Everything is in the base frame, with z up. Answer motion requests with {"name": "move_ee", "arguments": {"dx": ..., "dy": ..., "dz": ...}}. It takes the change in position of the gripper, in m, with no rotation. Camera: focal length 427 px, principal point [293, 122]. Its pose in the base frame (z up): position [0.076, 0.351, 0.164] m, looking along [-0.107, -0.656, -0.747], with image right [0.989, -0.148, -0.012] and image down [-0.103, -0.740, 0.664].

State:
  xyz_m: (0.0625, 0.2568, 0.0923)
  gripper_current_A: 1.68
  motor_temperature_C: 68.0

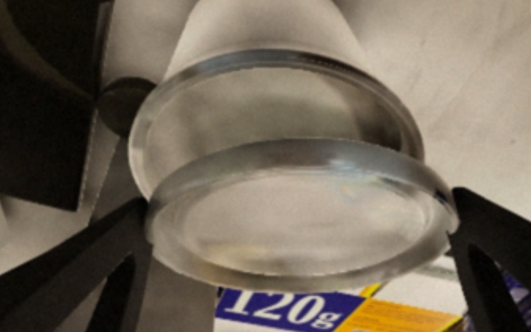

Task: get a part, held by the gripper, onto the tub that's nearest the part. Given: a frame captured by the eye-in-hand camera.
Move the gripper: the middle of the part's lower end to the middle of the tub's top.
{"name": "move_ee", "arguments": {"dx": -0.0073, "dy": 0.0020, "dz": -0.0156}}
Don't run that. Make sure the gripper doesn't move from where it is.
{"name": "move_ee", "arguments": {"dx": 0.0000, "dy": 0.0000, "dz": 0.0000}}
